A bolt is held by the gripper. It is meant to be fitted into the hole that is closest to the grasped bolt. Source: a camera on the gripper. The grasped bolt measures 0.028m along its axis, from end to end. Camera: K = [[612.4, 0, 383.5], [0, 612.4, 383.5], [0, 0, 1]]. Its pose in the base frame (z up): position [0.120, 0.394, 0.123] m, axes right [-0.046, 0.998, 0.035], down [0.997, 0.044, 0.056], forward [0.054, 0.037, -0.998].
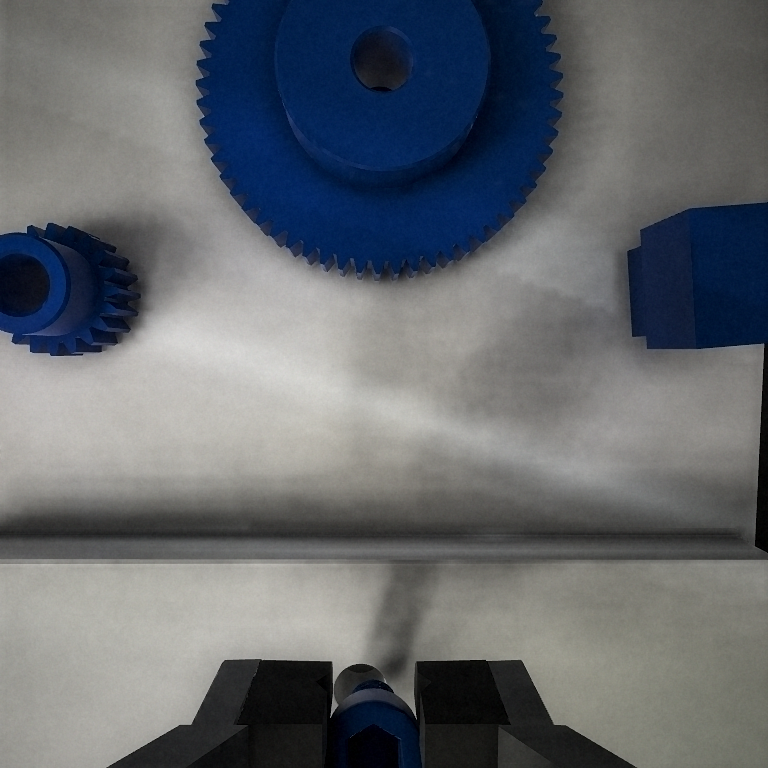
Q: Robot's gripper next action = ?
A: Swing the bolt's back end 19 deg away from the camera, pivoting on its leading end. Shift the bolt 0.0021 m left. Then guide it straight in.
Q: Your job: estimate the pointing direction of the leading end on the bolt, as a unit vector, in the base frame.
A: [0.33, 0.03, -0.94]
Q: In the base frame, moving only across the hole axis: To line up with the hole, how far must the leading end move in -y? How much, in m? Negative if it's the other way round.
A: 0.0021
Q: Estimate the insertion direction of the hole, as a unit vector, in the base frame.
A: [0.00, 0.00, -1.00]
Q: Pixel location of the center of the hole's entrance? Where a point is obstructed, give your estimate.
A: (360, 689)
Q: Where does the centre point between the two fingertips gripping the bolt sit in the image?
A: (373, 704)
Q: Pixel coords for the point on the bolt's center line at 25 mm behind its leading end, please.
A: (373, 750)
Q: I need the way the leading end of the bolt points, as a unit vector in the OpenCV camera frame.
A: [-0.02, 0.28, 0.96]
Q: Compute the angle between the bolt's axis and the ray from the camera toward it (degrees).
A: 11 deg
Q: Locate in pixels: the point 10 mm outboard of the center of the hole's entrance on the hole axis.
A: (360, 725)
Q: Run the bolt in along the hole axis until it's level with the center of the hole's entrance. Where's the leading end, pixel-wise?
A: (372, 690)
